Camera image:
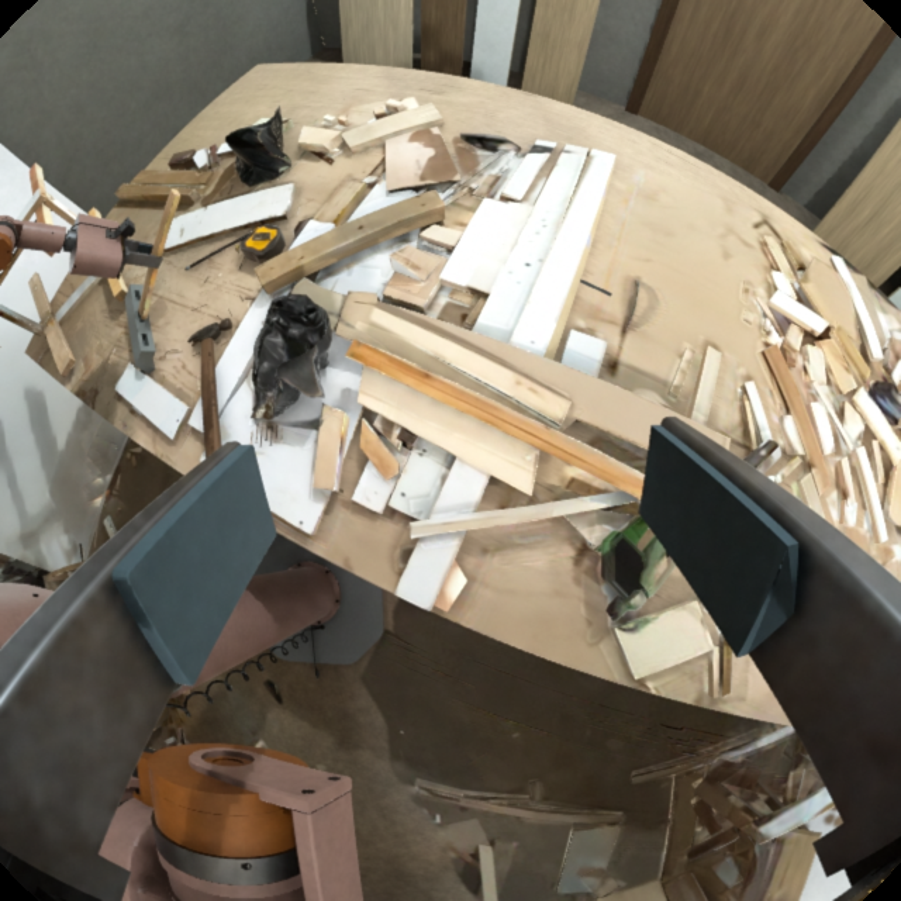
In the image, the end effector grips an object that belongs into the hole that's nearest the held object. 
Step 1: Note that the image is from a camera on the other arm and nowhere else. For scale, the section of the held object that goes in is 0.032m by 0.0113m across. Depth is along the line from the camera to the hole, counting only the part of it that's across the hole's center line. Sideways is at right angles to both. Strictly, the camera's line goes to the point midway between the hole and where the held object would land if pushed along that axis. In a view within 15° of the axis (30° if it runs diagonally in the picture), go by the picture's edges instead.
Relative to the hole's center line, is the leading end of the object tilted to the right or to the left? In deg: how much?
8° right
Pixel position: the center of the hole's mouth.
[141, 316]
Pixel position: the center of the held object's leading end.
[142, 314]
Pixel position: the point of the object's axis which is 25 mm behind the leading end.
[144, 304]
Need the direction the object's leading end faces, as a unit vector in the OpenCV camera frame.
[-0.59, 0.58, 0.57]
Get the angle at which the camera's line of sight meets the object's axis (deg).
52
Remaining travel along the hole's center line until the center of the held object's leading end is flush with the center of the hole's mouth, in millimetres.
Hard to tell at this size: probably 0 to 77 mm. A closer look would help.
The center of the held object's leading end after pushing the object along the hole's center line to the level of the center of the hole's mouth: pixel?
[141, 316]
